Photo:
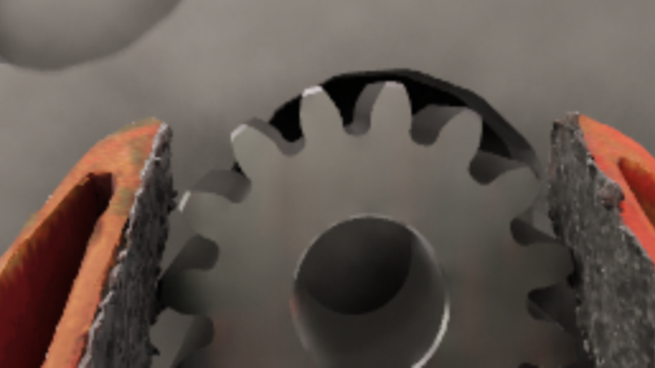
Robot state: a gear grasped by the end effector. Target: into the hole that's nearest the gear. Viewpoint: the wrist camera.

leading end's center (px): (352, 250)
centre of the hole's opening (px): (390, 248)
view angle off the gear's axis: 11°
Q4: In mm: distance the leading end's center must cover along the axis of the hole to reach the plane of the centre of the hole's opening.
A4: Hard to tell from nearly end-on: roughly 0 to 9 mm. A side view would help.
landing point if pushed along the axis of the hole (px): (351, 247)
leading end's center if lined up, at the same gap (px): (391, 251)
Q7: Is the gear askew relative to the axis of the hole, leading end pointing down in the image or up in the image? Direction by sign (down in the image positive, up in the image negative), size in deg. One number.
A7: -1
